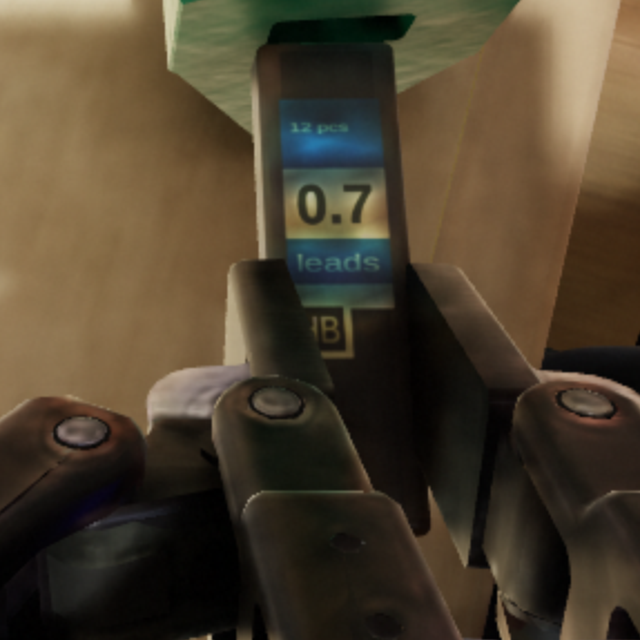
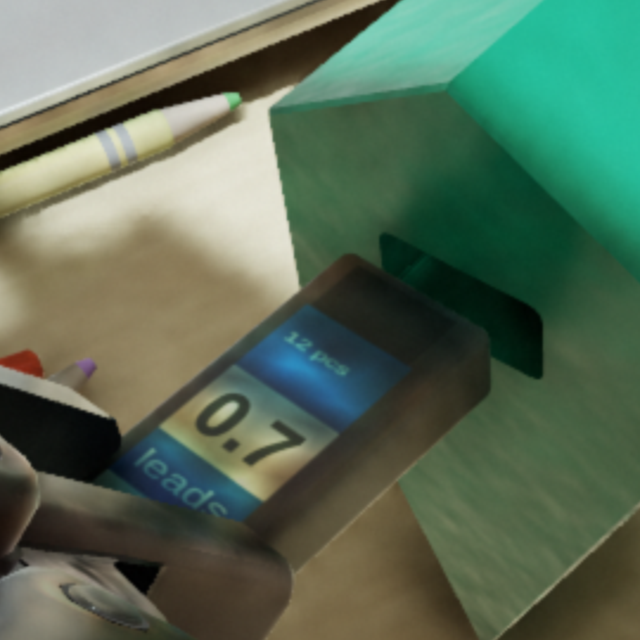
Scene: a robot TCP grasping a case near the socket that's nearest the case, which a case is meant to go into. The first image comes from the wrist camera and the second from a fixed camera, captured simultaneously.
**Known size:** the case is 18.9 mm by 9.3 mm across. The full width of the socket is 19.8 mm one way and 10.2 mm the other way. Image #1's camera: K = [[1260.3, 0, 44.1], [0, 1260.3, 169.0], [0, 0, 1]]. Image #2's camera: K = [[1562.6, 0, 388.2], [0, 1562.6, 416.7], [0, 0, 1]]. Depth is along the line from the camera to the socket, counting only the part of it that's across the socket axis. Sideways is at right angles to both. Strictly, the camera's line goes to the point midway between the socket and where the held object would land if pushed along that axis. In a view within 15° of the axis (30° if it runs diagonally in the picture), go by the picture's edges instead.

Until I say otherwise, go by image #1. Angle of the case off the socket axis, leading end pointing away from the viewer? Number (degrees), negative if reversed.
1
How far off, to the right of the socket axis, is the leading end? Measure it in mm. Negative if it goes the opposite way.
-3
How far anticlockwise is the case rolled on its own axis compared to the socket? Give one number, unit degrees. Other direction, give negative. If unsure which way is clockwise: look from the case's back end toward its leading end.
0
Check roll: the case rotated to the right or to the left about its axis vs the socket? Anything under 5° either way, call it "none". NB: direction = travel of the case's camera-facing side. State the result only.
none
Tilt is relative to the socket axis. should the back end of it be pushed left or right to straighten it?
right
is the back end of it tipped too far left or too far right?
left
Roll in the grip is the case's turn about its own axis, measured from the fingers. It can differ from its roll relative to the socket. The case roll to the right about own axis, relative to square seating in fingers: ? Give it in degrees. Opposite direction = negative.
0
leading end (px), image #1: [319, 52]
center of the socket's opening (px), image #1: [339, 31]
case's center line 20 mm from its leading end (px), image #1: [328, 189]
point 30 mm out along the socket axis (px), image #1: [363, 240]
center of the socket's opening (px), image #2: [460, 305]
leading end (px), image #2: [422, 317]
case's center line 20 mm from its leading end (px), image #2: [280, 442]
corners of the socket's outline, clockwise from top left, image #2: [377, 227], [542, 312], [543, 384], [386, 300]
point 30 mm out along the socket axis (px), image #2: [253, 508]
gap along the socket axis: 3 mm
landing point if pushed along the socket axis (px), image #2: [438, 302]
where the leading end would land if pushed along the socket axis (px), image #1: [318, 35]
